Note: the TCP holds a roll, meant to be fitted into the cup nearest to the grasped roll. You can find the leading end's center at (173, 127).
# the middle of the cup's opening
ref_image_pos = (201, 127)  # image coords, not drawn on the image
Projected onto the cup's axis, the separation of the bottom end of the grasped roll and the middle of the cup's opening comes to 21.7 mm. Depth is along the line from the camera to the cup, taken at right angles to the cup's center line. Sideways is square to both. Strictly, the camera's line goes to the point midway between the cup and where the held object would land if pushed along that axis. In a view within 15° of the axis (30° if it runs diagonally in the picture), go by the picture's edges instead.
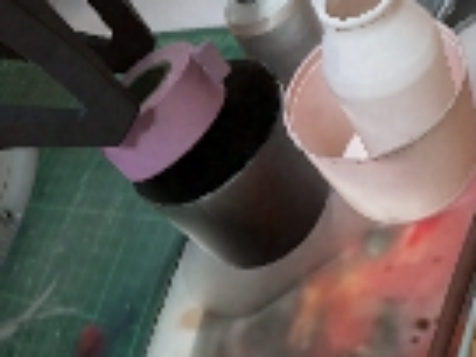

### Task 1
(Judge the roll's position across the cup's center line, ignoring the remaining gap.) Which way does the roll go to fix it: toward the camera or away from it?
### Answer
Away from the camera, 16.8 mm.

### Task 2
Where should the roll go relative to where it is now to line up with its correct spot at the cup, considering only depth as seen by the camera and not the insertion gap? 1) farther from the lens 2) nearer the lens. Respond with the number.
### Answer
1
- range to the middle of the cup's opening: 25.3 cm
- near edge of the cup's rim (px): (240, 171)
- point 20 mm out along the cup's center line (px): (173, 93)
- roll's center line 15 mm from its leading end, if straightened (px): (148, 99)
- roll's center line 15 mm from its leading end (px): (145, 95)
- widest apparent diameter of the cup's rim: 176 px
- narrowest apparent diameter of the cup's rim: 105 px

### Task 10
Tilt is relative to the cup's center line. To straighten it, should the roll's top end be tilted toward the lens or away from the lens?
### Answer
Toward the lens, 13.5 degrees.

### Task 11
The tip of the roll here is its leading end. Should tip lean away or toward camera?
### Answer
away
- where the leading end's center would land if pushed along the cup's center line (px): (205, 164)
